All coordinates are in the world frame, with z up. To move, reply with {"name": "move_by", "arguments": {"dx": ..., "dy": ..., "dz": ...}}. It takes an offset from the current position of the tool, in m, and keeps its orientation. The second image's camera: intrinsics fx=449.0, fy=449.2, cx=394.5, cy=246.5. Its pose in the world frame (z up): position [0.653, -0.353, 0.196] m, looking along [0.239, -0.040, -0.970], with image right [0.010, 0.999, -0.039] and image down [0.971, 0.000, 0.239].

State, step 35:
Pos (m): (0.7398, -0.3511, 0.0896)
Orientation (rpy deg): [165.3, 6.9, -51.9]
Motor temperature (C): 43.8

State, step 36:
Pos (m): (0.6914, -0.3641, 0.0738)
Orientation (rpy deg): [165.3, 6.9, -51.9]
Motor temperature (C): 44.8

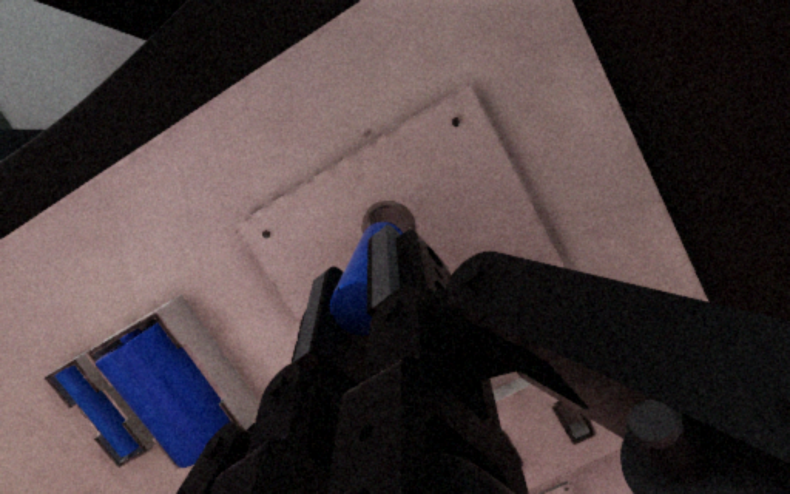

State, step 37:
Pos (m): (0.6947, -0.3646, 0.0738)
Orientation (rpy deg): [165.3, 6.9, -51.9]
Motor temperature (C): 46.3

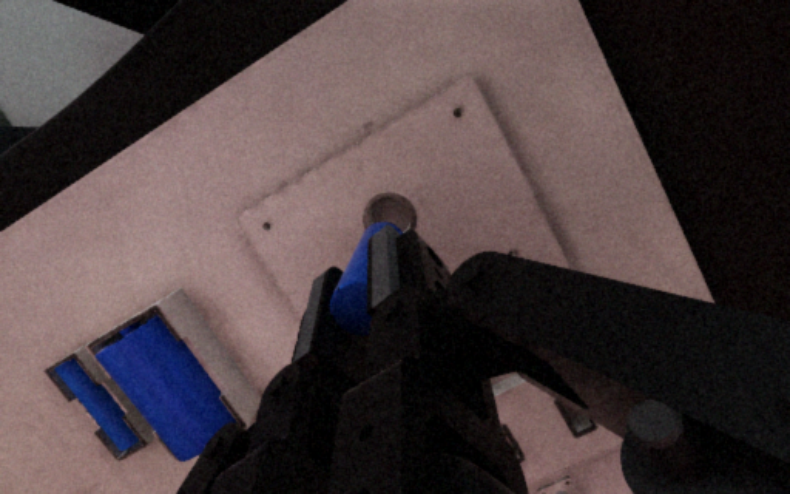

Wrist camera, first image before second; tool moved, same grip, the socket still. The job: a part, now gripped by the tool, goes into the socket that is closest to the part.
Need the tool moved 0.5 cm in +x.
{"name": "move_by", "arguments": {"dx": 0.0050, "dy": 0.0000, "dz": 0.0000}}
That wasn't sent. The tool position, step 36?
(0.6914, -0.3641, 0.0738)
